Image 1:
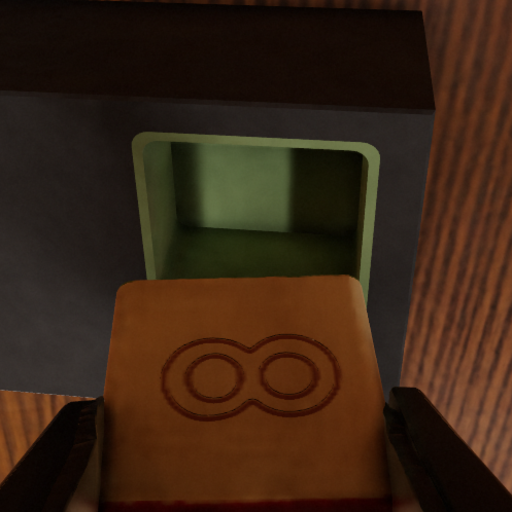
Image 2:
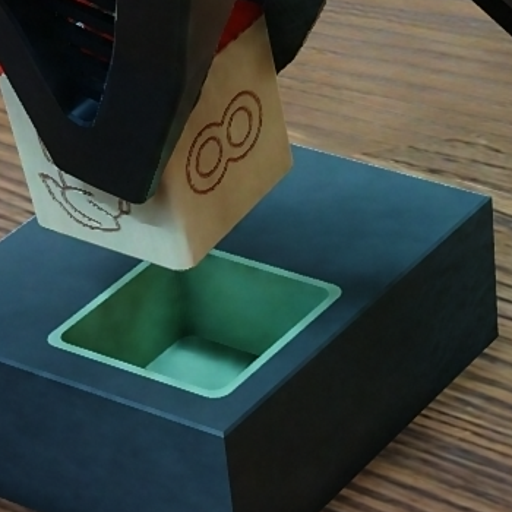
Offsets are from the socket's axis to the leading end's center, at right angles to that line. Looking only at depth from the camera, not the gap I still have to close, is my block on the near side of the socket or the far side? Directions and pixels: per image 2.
It's on the far side.

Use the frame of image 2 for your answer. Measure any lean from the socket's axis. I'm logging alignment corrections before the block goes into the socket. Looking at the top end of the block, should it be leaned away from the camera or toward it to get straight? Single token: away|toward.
away

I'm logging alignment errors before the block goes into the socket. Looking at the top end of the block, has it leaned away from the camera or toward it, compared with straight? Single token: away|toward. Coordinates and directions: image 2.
toward

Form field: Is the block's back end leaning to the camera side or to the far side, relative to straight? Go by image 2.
The back end leans 7° to the camera side.

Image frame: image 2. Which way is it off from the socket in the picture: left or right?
Left

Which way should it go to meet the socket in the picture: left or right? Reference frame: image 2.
Right

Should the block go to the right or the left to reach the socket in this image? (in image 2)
The right

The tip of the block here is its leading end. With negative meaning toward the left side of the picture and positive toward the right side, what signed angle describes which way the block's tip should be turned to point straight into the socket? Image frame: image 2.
-5°

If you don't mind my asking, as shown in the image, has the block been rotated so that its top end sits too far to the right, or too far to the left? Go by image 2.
Its top end sits 5° too far to the left.
